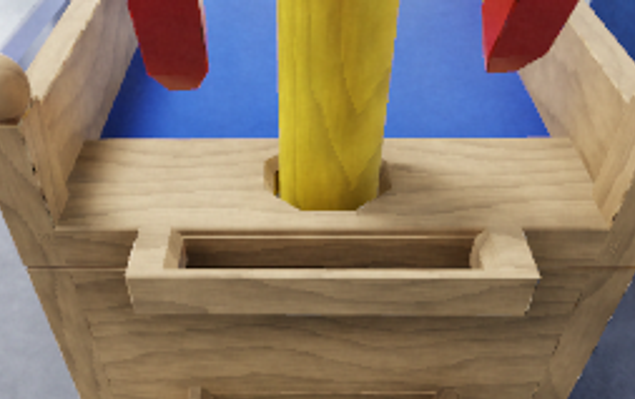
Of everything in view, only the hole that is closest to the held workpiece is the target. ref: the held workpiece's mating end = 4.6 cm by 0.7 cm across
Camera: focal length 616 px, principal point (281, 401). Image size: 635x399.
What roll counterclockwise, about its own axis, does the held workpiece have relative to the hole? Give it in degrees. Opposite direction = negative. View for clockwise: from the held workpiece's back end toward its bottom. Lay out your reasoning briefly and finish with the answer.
Across its bottom, its midline runs from (163, 78) to (518, 58)
Matched to the hole, that would run from (163, 64) to (519, 72)
So it's rolled about 5° counterclockwise
Answer: 5
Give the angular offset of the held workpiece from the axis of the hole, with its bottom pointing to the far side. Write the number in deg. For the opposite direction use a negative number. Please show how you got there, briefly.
If it were straight, the held workpiece would be seen about 68° from end-on
It's seen about 38° from end-on
Its back end leans 68 - 38 = 30° to the near side, so its bottom points to the far side
Answer: 30
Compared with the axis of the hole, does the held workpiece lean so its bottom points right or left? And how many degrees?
Left, 4°
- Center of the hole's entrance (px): (329, 247)
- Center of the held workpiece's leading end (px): (342, 68)
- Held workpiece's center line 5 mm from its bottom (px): (347, 38)
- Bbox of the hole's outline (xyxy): [168, 227, 495, 268]
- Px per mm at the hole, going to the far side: 3.9
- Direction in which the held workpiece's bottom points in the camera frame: [-0.01, 0.17, 0.99]
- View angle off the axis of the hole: 53°
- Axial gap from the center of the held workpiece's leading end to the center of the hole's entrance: 26.4 mm
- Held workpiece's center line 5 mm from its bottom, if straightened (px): (344, 23)
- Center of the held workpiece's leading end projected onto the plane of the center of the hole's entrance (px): (331, 246)
